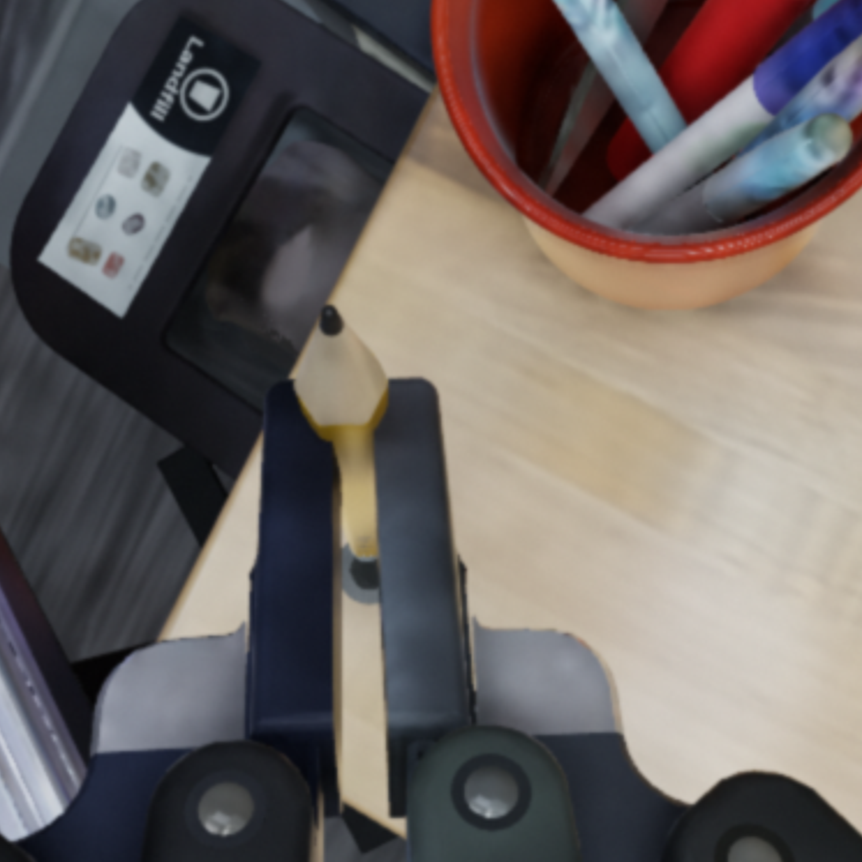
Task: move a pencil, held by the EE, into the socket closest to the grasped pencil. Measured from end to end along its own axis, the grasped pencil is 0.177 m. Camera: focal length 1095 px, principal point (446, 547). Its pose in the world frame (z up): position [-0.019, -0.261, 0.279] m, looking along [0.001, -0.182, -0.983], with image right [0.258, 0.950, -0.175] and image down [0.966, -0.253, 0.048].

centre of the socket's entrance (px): (369, 569)
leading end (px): (367, 545)
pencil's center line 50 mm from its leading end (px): (363, 520)
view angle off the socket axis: 15°
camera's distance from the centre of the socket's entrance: 25.5 cm
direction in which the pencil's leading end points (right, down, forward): [-0.06, 0.09, 0.99]
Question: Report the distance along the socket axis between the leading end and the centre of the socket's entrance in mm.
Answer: Unclear from nearly end-on: about 1 to 27 mm. A side view would settle it.
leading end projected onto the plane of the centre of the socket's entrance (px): (374, 543)
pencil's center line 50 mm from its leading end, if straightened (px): (299, 557)
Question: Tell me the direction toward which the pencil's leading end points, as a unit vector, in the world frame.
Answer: [0.07, -0.26, -0.96]
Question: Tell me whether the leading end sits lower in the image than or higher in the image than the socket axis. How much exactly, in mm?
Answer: higher, 6.0 mm
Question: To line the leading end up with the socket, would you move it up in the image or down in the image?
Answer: down
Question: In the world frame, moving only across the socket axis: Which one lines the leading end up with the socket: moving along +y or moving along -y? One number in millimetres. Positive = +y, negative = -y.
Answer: -2.7
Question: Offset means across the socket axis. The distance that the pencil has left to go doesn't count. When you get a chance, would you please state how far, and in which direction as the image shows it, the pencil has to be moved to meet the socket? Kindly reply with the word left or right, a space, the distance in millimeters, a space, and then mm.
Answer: left 1.1 mm
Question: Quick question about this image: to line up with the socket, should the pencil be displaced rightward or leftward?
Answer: It should be displaced leftward.
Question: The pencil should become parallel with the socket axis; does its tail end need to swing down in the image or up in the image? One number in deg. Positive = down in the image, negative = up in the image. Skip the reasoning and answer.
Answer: 8
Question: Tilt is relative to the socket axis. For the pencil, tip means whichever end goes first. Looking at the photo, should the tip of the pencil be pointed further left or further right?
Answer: It should be pointed further right.
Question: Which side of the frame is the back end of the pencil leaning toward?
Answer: Right
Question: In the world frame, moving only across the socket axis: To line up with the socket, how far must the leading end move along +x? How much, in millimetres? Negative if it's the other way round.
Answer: 5.5
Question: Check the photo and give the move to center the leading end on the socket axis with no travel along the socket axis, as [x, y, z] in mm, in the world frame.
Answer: [5.5, -2.7, 0.0]
